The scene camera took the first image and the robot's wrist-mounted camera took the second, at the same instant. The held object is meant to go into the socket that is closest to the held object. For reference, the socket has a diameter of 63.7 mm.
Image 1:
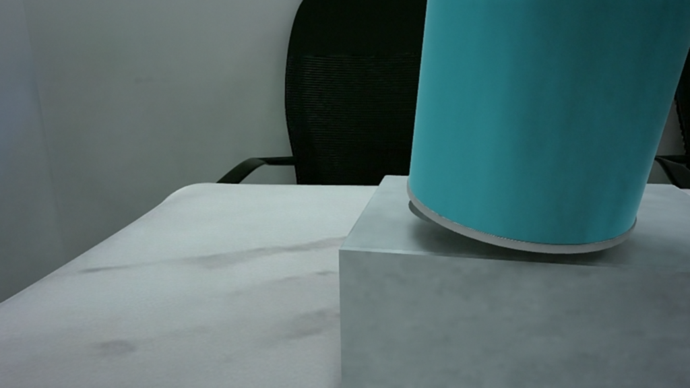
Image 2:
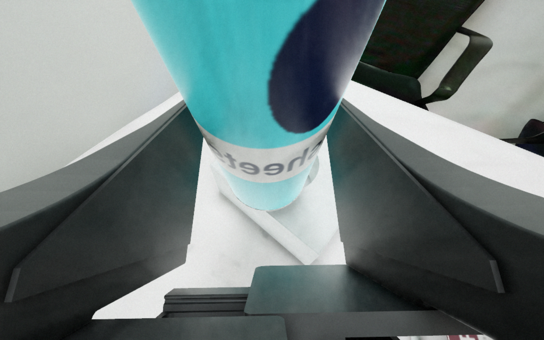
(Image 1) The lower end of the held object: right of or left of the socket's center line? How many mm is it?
3.8 mm right

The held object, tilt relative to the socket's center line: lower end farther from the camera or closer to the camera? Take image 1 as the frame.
Farther

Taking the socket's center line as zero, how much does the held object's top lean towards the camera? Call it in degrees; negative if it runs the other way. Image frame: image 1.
8

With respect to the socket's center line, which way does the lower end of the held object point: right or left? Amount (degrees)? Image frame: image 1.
6° left

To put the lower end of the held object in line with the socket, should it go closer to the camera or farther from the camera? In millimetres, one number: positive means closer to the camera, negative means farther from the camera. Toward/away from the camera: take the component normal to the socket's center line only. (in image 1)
-25.0

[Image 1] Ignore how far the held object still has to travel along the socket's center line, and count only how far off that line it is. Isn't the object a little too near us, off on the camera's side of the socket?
Yes
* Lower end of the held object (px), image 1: x=514, y=198
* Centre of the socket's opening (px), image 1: x=500, y=206
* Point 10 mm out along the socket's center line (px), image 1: x=502, y=178
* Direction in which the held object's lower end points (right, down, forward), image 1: [-0.04, 0.91, 0.41]
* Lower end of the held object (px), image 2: x=266, y=172
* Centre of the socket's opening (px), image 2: x=284, y=160
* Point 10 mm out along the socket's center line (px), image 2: x=285, y=153
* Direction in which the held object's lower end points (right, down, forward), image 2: [-0.01, 0.39, 0.92]
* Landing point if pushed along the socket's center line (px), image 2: x=266, y=179
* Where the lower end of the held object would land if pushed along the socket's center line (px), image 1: x=511, y=230

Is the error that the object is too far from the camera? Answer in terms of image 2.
No
